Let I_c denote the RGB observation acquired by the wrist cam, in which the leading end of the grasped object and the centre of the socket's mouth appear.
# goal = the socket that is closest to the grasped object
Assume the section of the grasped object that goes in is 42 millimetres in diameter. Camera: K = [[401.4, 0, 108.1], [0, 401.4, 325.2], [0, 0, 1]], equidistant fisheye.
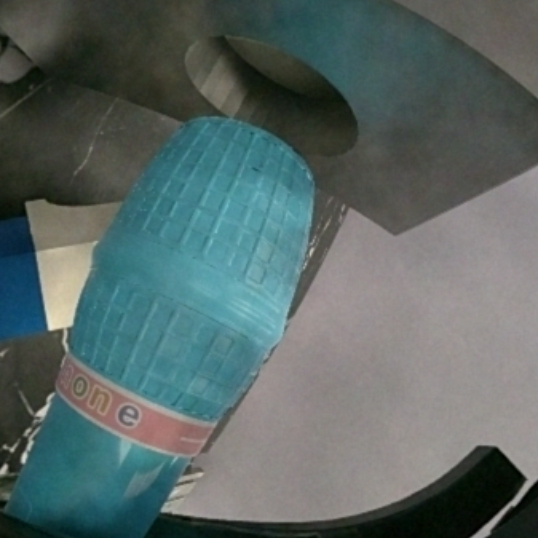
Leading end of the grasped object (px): [247, 156]
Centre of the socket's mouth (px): [269, 101]
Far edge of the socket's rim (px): [253, 132]
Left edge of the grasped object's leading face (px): [181, 128]
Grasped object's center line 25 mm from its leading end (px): [208, 246]
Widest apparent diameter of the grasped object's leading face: 143 px
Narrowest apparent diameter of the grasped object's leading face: 64 px
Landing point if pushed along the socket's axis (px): [267, 117]

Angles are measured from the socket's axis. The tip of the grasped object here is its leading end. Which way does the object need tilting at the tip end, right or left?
Right

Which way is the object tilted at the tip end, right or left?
Left

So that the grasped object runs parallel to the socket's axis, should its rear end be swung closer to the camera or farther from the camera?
Farther

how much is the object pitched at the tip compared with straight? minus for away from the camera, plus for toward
-7.9°

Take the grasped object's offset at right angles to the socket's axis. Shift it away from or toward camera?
Toward

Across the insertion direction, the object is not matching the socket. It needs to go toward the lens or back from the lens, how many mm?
Toward the lens, 8 mm.
